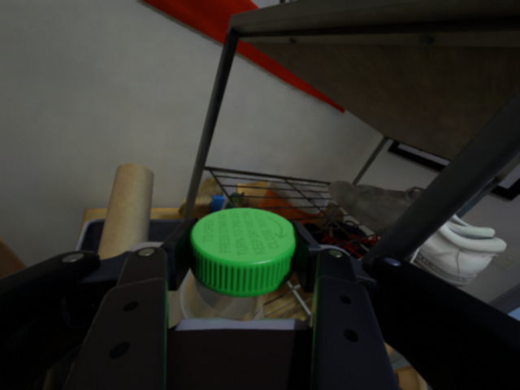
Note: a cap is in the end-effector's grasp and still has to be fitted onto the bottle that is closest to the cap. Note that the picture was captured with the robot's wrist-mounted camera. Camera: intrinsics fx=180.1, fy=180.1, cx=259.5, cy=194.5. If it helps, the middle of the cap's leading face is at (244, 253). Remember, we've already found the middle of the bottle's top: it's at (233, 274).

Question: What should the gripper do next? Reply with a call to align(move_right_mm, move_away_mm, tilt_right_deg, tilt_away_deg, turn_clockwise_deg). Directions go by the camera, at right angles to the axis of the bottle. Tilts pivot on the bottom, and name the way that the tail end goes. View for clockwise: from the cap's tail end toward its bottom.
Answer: align(-0.3, 0.5, 20, -3, 0)
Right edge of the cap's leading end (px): (296, 264)
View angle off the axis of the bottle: 40°
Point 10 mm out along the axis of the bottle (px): (238, 264)
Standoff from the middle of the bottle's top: 20 mm
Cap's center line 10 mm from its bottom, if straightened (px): (250, 241)
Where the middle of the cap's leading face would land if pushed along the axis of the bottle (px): (233, 275)
